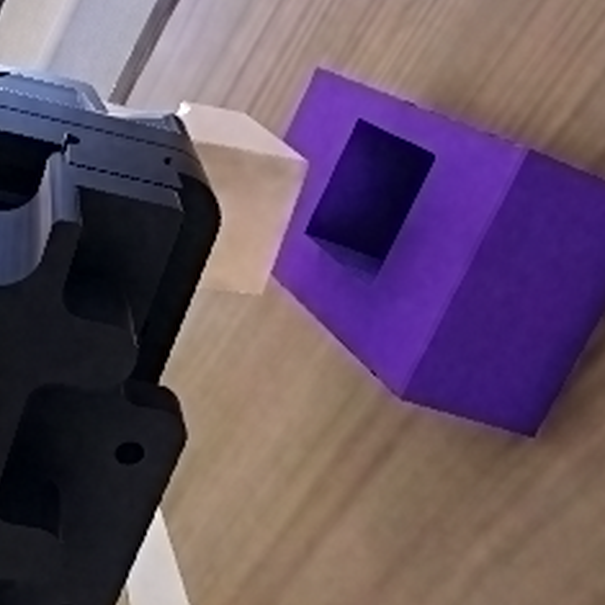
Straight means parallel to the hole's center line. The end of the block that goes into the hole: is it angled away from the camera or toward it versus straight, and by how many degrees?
Away from the camera, 2°

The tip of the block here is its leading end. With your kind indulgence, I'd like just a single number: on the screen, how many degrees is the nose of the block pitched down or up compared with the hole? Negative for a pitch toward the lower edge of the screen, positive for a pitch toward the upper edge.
+8°

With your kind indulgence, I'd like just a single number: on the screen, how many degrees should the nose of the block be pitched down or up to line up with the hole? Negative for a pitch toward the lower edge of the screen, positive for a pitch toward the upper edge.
-8°

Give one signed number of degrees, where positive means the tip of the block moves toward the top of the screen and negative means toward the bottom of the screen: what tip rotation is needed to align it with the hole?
-8

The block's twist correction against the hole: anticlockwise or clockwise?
The twist correction is anticlockwise.

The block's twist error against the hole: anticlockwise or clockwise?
The twist error is clockwise.

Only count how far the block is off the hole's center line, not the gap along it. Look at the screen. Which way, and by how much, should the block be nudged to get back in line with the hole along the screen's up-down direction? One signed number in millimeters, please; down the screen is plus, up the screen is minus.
-8 mm

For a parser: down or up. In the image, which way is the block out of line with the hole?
down

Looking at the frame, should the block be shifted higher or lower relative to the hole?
Higher

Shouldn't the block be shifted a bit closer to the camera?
No

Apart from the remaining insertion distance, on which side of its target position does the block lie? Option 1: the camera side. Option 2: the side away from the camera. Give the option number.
1
